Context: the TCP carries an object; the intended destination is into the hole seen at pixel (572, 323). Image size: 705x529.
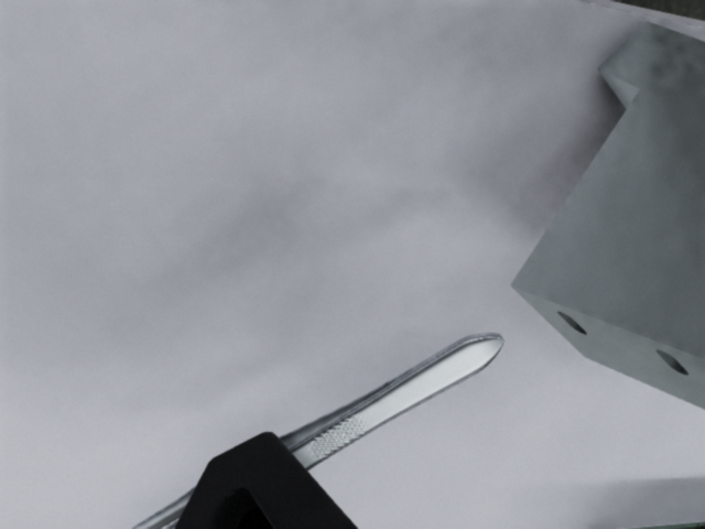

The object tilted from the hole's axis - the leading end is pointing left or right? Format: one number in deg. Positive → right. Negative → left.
27

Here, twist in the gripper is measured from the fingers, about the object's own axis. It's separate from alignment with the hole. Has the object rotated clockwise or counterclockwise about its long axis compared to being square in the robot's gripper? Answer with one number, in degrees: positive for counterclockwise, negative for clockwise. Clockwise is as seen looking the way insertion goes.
10

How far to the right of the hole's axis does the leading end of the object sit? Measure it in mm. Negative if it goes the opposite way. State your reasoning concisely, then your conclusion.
Leading end at [502, 337], hole at [572, 323]
Gap along the axis ≈ 9.9 mm
Pushed straight in, it lands at [529, 295]
Its miss has a component of 50.9 px left
Scale that way ≈ 5.32 px/mm
Offset = 50.9 / 5.32 = 9.6 mm
=> -9.6

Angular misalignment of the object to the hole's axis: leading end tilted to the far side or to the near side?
Near side

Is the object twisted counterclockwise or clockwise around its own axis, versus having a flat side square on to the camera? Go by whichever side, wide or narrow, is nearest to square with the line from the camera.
Clockwise

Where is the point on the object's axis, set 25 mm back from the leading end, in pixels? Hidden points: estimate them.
[389, 401]

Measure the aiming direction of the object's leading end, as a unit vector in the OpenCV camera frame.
[0.86, -0.50, -0.05]

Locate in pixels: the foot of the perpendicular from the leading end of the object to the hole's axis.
[544, 365]
